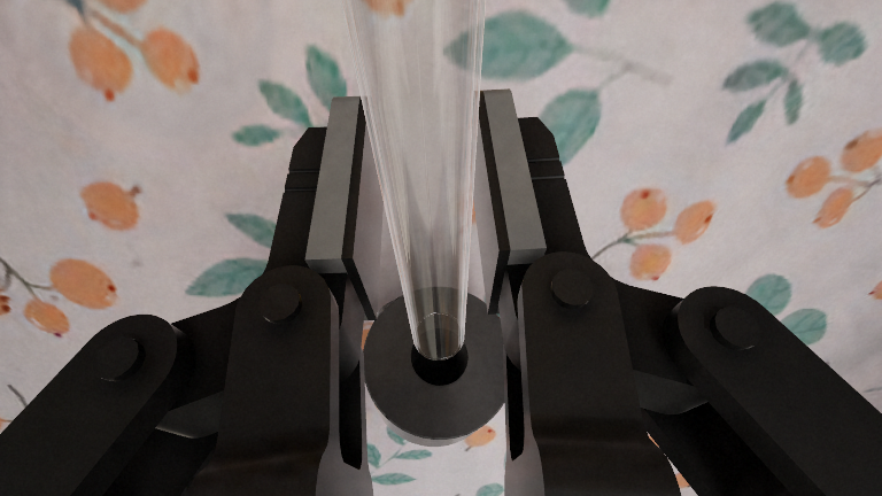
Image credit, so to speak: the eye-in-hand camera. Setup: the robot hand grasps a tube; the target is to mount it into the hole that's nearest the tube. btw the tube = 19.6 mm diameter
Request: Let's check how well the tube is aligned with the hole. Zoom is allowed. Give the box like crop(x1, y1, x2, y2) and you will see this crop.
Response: crop(360, 230, 560, 430)
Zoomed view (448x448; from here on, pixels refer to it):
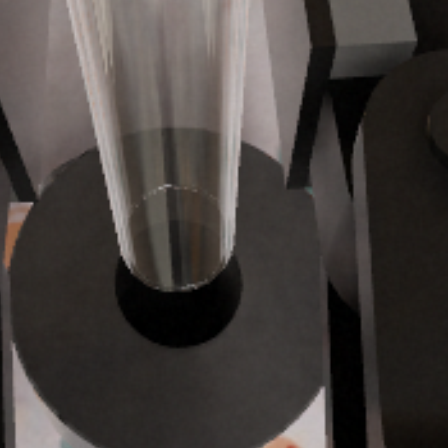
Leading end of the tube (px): (176, 236)
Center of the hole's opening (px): (178, 281)
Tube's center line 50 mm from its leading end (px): (165, 91)
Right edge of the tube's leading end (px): (232, 247)
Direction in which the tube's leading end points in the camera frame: [0.02, 0.54, 0.84]
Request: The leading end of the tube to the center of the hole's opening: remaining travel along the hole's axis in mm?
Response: Unclear when looking along the axis: roughly 0 to 4 mm. A side view would help.
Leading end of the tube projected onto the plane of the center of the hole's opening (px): (176, 239)
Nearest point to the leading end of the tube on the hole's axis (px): (179, 279)
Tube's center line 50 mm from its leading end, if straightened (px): (201, 118)
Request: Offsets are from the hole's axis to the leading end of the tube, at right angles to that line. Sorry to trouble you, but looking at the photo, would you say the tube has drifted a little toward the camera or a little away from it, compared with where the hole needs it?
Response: away
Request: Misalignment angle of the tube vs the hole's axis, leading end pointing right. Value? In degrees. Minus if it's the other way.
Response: 6
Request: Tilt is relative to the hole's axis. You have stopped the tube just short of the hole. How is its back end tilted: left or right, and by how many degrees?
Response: Left, 6°
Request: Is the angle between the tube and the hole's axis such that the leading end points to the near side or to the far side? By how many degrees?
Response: Near side, 3 degrees
